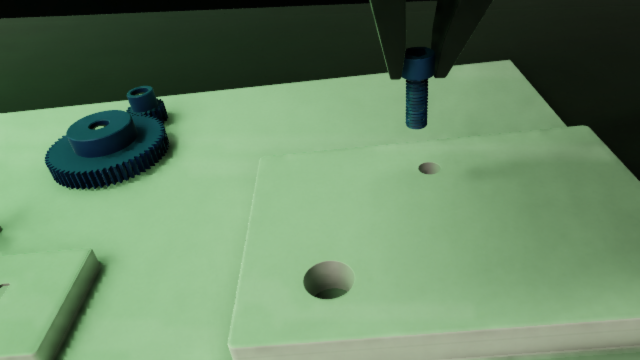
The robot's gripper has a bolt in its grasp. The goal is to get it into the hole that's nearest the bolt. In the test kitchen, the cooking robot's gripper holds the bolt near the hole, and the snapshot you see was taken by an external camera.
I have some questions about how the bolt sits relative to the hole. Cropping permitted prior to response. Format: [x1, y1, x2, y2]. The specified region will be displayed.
[350, 50, 520, 220]
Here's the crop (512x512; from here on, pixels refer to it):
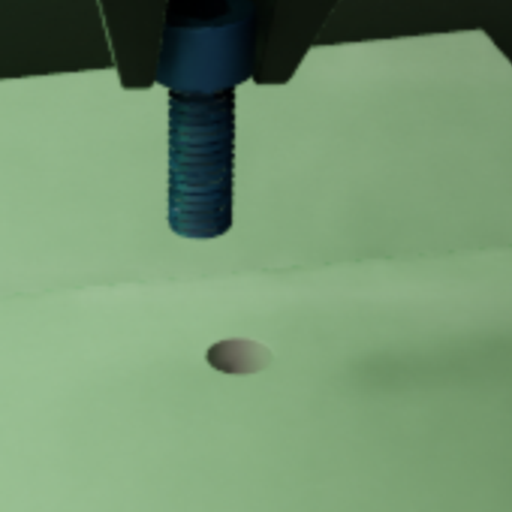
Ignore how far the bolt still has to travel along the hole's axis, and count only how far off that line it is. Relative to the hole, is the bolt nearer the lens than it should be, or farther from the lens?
Nearer
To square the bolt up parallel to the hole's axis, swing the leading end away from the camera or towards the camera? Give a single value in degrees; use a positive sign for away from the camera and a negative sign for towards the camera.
+1
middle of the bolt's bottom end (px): (199, 224)
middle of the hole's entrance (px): (239, 355)
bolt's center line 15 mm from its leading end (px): (200, 116)
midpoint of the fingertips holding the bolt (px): (189, 79)
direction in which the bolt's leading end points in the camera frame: [0.10, 0.82, 0.56]
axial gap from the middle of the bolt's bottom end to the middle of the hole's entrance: 23.5 mm
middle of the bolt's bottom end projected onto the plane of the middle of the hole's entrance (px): (199, 372)
